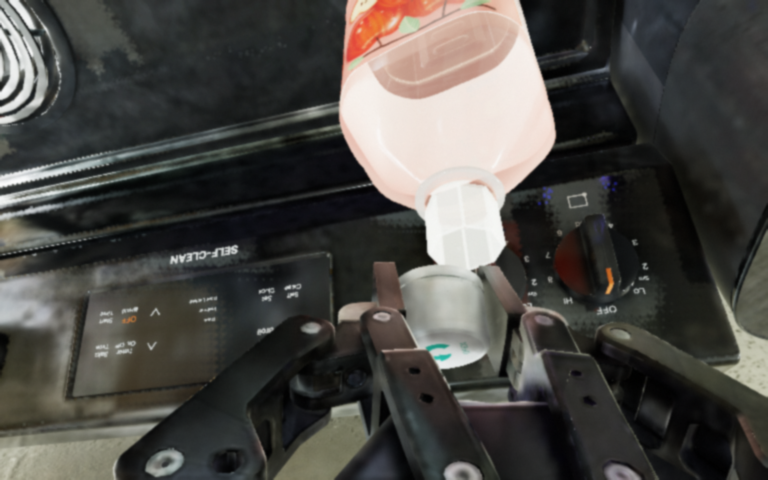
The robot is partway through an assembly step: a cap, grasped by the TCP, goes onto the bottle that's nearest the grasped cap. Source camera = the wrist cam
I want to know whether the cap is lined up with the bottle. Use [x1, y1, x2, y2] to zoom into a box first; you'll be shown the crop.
[330, 180, 540, 390]
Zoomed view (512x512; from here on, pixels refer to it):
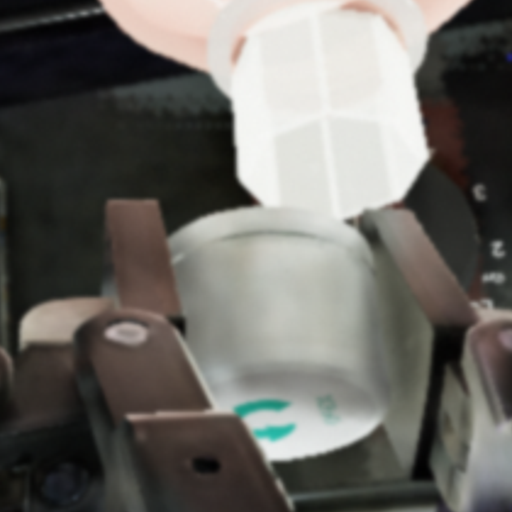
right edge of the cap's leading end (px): [372, 253]
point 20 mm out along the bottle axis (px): [349, 292]
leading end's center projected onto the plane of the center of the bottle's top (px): [255, 213]
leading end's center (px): [260, 266]
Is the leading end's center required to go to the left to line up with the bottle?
no
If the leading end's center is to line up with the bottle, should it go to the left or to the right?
right
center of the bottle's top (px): [331, 169]
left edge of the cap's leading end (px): [150, 278]
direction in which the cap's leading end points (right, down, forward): [-0.02, -0.79, 0.61]
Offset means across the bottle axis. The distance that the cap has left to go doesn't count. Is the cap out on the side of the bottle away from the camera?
Yes
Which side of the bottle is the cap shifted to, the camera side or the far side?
The far side, 9 mm.
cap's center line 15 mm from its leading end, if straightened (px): [269, 361]
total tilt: 1 deg
